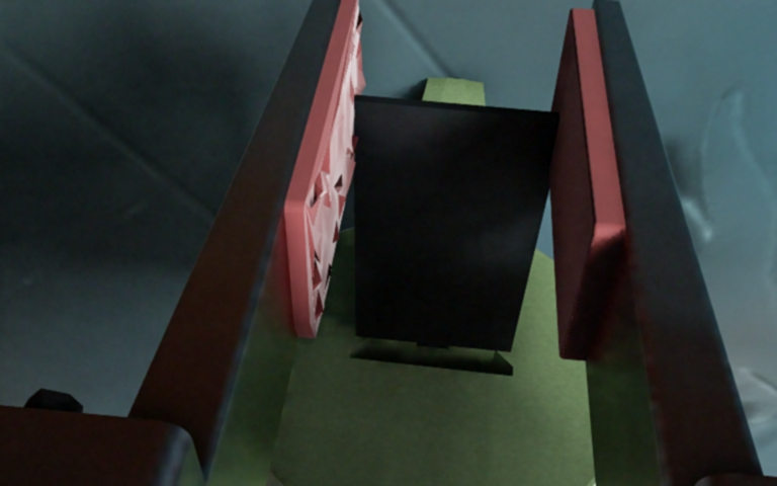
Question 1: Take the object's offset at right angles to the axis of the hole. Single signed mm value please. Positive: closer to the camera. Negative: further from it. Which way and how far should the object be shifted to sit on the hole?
2
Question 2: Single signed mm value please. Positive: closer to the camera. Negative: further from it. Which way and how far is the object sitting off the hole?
-2
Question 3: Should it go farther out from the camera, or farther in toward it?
Farther in toward the camera, 2 mm.
